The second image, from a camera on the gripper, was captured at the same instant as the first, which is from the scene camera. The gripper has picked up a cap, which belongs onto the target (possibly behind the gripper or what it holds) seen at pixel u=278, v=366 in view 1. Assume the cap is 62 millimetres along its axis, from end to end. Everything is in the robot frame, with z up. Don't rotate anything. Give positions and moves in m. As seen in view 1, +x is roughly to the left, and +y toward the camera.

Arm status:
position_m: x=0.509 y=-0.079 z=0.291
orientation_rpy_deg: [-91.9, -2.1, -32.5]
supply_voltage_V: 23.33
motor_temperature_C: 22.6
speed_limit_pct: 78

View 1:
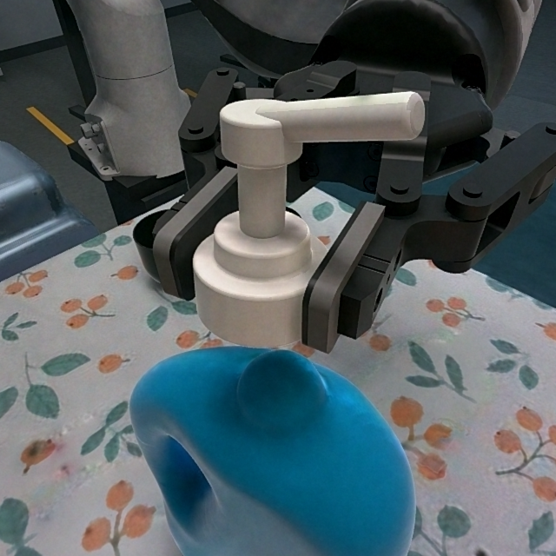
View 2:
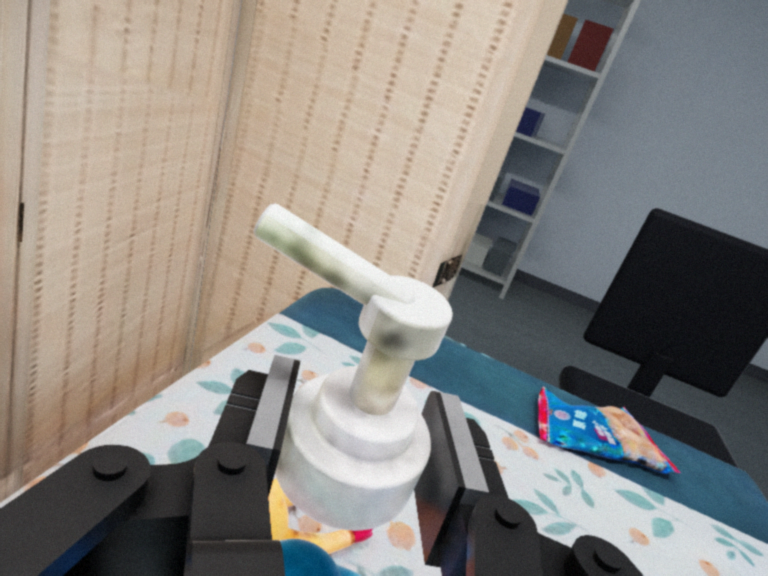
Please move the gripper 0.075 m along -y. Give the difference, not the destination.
x=0.000 y=-0.075 z=0.000

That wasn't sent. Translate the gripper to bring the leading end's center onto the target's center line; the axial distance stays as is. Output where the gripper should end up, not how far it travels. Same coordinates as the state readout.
x=0.506 y=-0.081 z=0.291
